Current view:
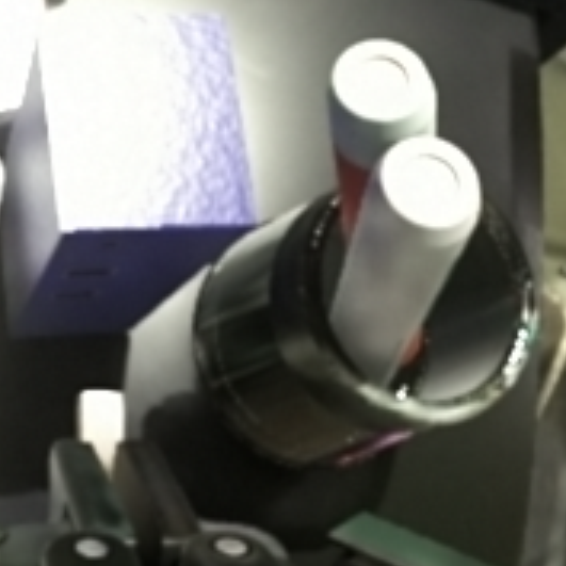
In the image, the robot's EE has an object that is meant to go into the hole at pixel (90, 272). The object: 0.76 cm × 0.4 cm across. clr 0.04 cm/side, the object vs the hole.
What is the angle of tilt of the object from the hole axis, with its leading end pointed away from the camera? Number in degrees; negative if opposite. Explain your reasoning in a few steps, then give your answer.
If it were straight, the object would be seen about 85° from end-on
It's seen about 85° from end-on
Its rear end leans 85 - 85 = 0°
Answer: 0

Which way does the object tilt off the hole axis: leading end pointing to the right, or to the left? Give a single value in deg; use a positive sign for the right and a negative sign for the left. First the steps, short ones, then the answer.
Leading end at x=100, y=393
10 mm back along its center line: x=100, y=451
If it were straight, that would be at x=105, y=451
The difference has a component of 5.3 px to the left
At about 5.84 px/mm, that's 5.3 / 5.84 = 0.9 mm
Its rear end leans asin(0.9 / 10) = 5° that way, so its leading end points to the right
Answer: +5

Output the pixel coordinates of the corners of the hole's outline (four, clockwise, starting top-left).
x=69, y=270, x=114, y=268, x=110, y=274, x=66, y=276

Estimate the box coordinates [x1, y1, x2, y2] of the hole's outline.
[66, 268, 114, 276]

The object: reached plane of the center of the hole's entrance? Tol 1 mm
no

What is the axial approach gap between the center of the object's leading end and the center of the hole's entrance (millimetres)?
23.2 mm

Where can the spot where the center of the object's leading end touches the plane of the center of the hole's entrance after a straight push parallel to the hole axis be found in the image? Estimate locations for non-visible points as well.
x=88, y=261
